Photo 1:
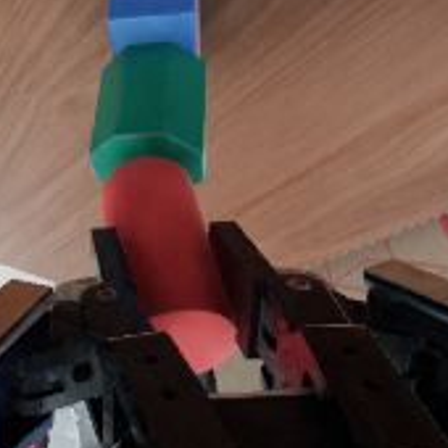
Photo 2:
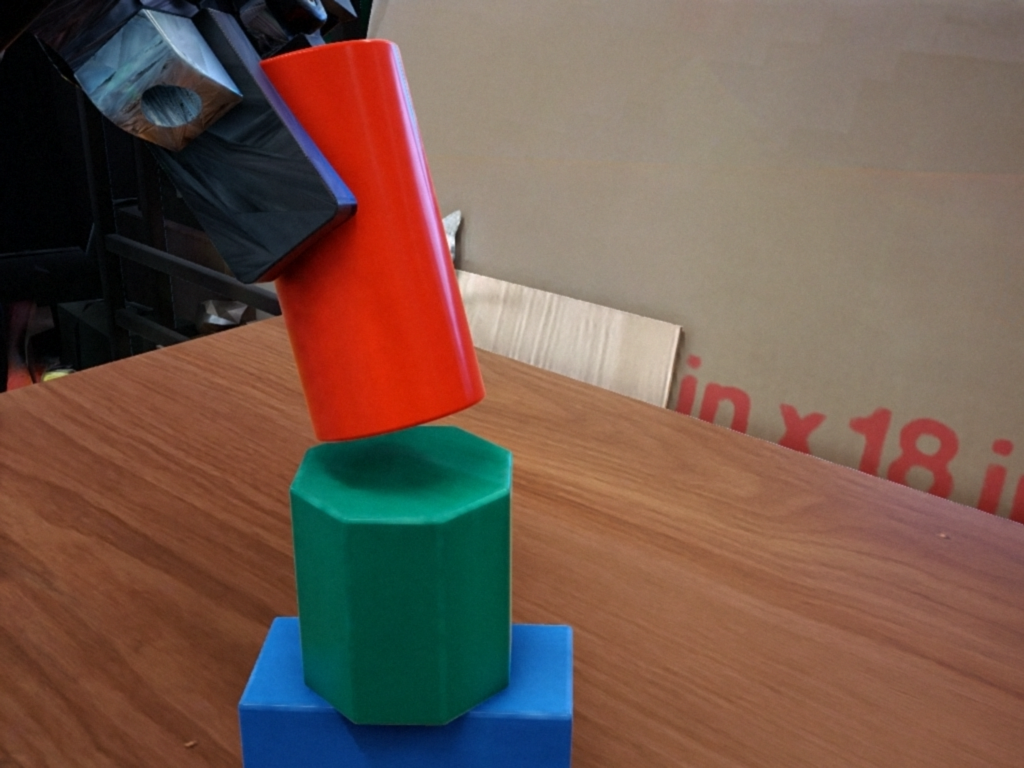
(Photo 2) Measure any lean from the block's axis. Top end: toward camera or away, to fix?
toward
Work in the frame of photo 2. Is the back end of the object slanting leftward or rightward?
It slants leftward.
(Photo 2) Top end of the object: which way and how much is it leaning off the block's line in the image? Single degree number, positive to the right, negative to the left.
-12°
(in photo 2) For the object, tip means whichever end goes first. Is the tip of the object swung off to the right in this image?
Yes.
